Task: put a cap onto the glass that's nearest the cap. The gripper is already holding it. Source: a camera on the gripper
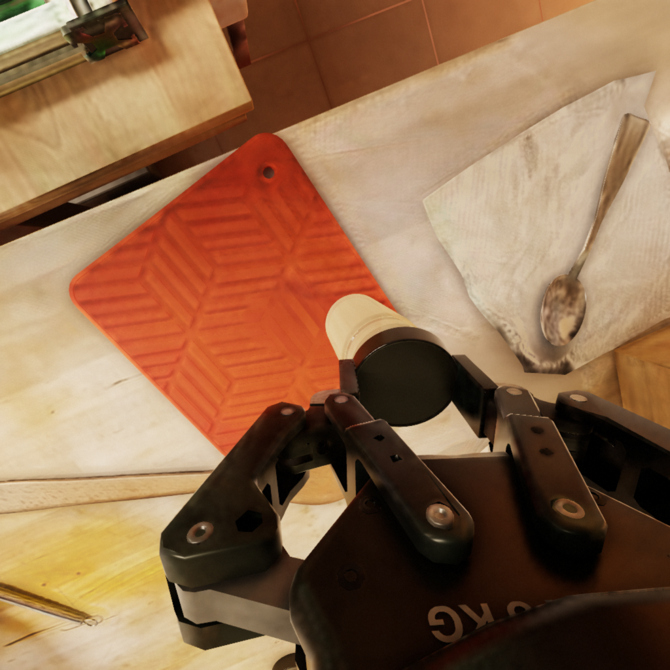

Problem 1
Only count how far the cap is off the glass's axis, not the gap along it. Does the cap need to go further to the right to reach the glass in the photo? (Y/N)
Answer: N
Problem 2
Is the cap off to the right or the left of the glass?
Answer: It's off to the right.
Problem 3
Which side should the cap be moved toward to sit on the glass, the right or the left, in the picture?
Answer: left
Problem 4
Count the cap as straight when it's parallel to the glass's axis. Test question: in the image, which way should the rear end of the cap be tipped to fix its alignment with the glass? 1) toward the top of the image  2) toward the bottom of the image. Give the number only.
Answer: 1
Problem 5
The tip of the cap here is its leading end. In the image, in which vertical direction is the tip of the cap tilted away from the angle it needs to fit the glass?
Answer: Up
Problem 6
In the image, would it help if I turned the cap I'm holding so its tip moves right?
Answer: No
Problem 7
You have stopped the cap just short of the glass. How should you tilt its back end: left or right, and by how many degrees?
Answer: Right, 6°
